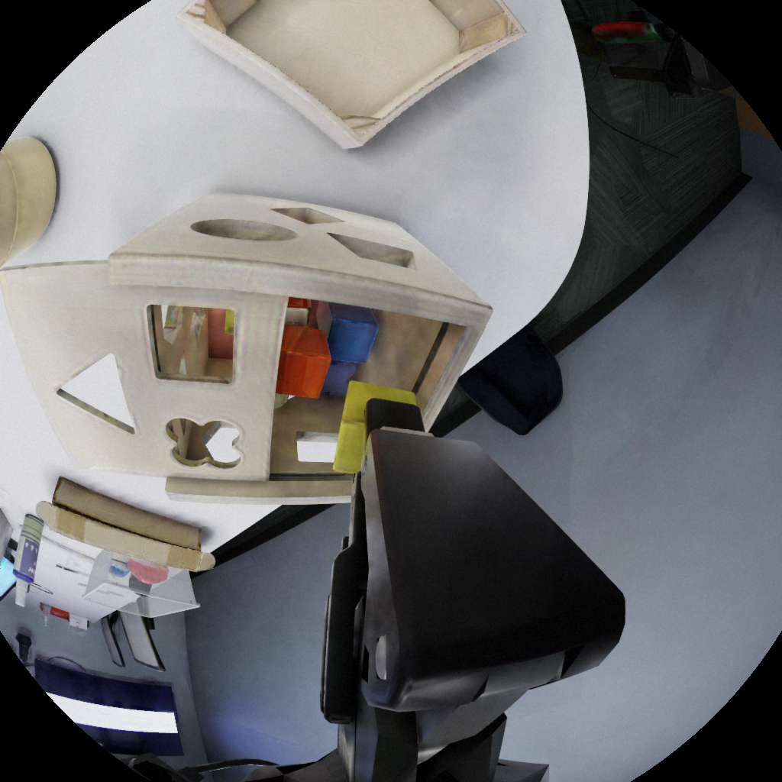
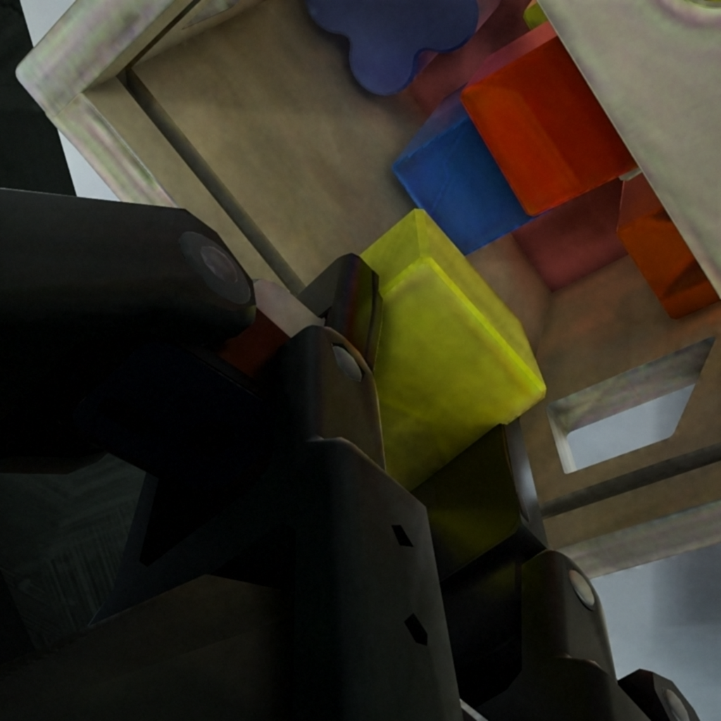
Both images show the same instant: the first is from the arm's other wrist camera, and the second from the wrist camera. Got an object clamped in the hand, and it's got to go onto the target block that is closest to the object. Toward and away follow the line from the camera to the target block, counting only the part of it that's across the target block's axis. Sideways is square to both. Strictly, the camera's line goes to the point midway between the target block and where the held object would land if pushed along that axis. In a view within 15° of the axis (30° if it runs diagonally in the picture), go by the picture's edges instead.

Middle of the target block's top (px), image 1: (350, 343)
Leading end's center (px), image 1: (375, 411)
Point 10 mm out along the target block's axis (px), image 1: (353, 352)
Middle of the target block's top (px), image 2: (471, 187)
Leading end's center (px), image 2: (409, 317)
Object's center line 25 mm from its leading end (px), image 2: (413, 377)
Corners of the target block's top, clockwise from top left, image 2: (388, 167), (490, 101), (557, 208), (454, 263)
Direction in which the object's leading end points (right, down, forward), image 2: [0.03, -0.43, 0.90]
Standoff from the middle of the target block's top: 59.7 mm
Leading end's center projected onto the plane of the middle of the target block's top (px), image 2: (471, 195)
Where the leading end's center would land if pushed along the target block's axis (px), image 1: (353, 340)
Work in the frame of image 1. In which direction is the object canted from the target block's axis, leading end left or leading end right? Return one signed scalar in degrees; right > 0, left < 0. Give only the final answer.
14
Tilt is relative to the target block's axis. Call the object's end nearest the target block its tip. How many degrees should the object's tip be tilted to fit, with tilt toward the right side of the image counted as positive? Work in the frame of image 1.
-14°
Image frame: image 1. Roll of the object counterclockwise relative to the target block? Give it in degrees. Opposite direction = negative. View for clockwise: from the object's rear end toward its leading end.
5
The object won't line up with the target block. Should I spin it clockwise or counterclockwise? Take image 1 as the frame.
Spin it 5° clockwise.
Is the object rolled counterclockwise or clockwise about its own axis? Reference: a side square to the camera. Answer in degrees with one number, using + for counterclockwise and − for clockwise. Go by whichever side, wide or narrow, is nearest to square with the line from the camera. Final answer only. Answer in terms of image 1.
-9
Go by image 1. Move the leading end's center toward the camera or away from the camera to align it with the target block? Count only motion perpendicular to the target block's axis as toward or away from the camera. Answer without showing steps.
Away
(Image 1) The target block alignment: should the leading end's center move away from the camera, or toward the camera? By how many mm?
Away, 1.0 mm
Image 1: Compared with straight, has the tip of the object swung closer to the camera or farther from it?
farther
